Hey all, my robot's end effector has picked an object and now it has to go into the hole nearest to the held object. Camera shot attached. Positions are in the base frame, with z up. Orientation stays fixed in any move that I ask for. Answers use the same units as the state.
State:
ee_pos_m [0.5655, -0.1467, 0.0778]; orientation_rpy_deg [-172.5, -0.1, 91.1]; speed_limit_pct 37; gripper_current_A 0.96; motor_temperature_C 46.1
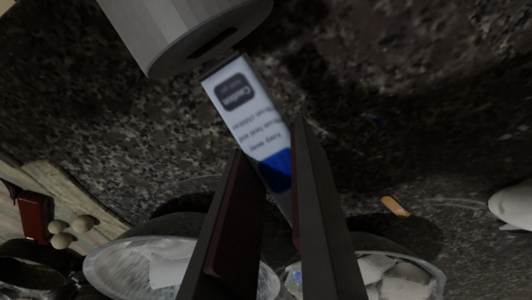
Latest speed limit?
37%
